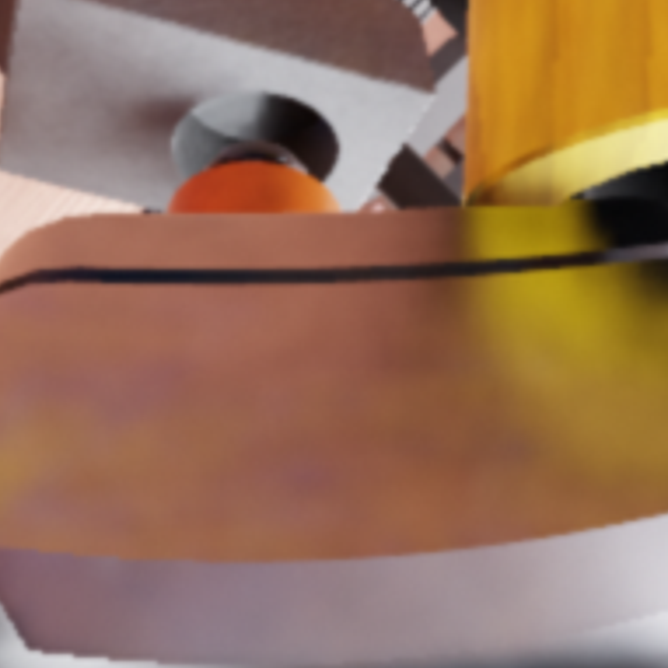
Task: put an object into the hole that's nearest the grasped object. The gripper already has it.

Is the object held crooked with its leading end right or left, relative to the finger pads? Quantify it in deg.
0 degrees

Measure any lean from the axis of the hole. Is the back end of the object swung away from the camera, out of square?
No

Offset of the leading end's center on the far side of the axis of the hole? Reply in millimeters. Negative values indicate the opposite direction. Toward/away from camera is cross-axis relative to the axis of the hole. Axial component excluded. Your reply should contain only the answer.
0.1
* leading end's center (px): (255, 174)
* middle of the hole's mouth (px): (255, 152)
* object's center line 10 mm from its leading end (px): (254, 211)
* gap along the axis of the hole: 5.7 mm
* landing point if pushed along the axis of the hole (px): (255, 152)
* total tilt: 6 degrees
